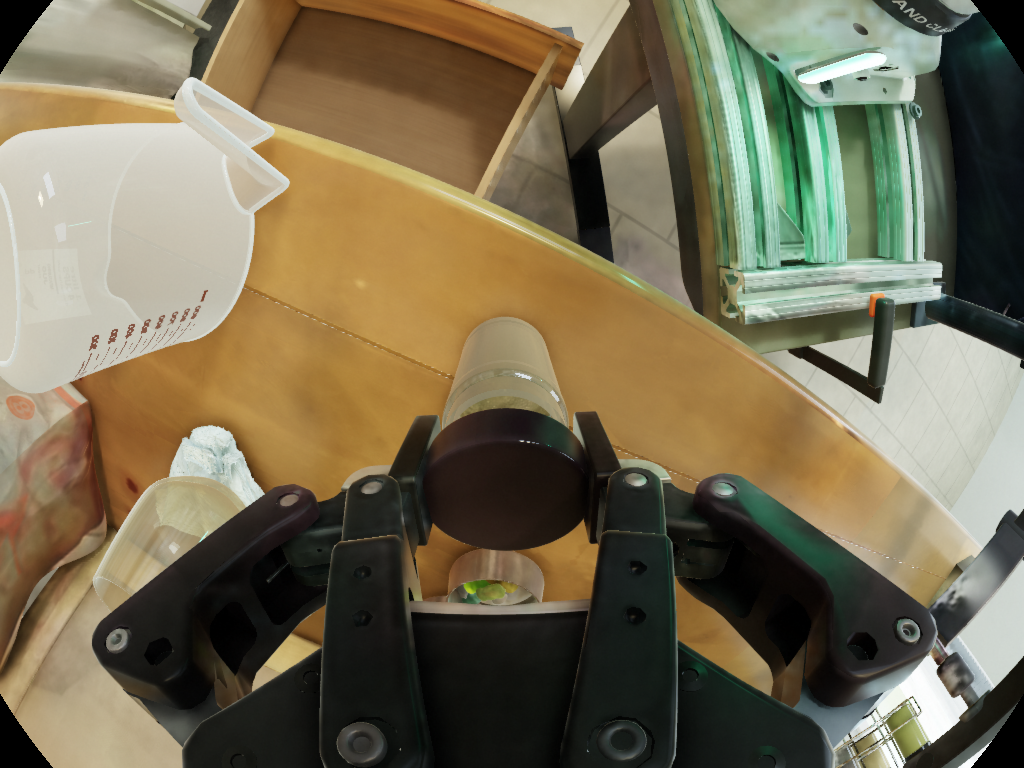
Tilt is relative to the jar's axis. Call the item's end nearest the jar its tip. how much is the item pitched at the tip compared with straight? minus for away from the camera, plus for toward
+11°
